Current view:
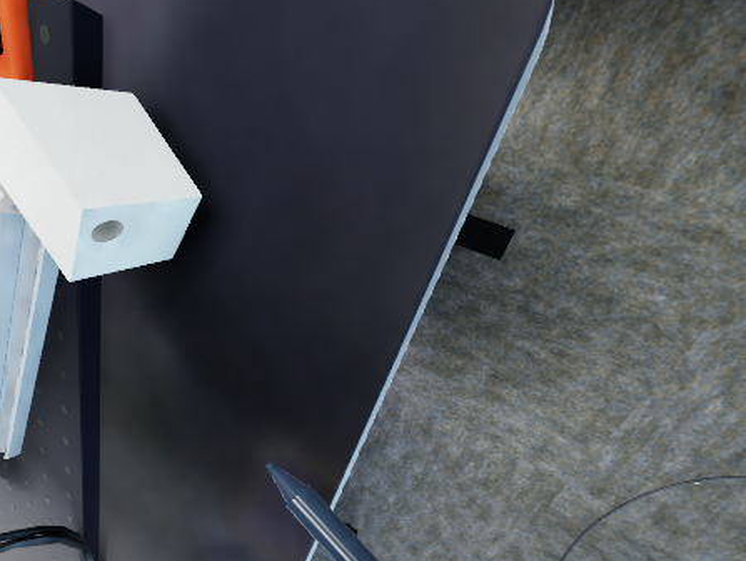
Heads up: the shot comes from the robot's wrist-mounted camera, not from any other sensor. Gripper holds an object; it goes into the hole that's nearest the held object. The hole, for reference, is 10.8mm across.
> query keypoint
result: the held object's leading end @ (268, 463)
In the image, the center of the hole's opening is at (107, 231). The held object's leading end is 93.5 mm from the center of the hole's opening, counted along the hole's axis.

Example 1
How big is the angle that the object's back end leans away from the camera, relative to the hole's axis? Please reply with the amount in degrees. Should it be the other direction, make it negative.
-18
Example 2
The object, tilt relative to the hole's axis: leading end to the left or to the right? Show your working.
Leading end at (268, 463)
30 mm back along its center line: (330, 532)
If it were straight, that would be at (317, 535)
The difference has a component of 12.3 px to the right
At about 3.11 px/mm, that's 12.3 / 3.11 = 4.0 mm
Its back end leans asin(4.0 / 30) = 8° that way, so its leading end points to the left
Answer: left
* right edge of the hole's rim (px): (122, 224)
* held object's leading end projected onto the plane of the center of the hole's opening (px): (109, 231)
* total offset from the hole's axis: 0.5 mm
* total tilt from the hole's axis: 20 deg
